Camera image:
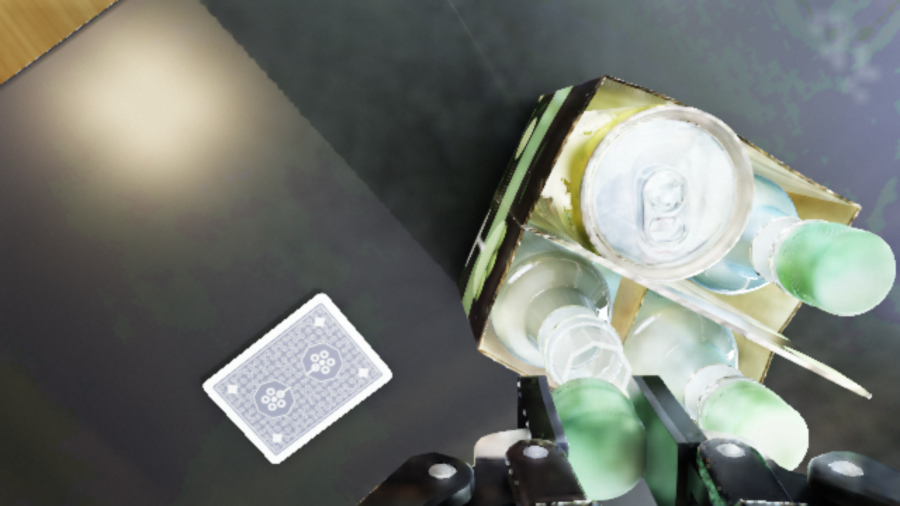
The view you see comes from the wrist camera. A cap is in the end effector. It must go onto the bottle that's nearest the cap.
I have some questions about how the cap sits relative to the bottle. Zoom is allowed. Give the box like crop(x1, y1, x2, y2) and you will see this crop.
crop(480, 320, 660, 500)
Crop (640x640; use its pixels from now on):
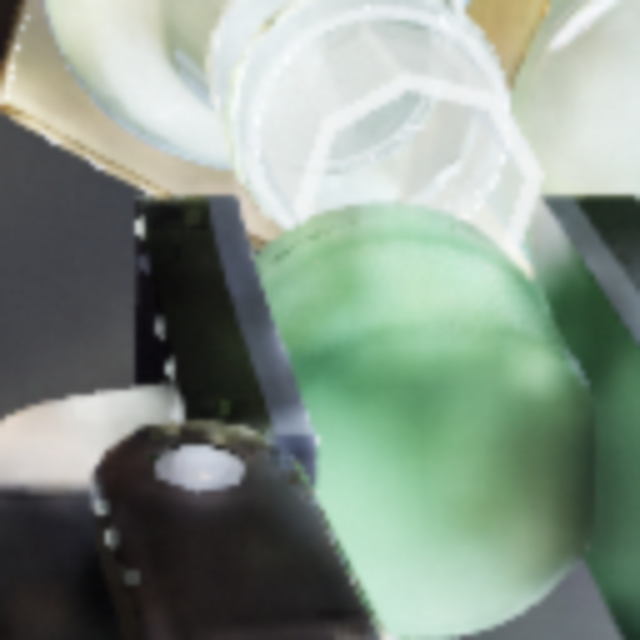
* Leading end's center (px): (378, 352)
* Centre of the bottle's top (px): (418, 192)
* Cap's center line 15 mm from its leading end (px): (418, 456)
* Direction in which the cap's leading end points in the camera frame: [0.03, -0.23, 0.97]
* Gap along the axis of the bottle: 15.6 mm
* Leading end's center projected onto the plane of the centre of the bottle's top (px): (330, 266)
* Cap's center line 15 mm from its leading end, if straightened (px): (432, 450)
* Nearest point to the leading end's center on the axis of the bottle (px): (474, 271)

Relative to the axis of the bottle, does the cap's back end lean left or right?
Left

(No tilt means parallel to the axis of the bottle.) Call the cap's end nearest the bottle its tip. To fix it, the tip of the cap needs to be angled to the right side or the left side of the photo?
It needs to be angled to the left side.

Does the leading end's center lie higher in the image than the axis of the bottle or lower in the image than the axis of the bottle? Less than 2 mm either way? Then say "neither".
Lower

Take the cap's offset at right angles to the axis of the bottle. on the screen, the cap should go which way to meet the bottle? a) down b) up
b
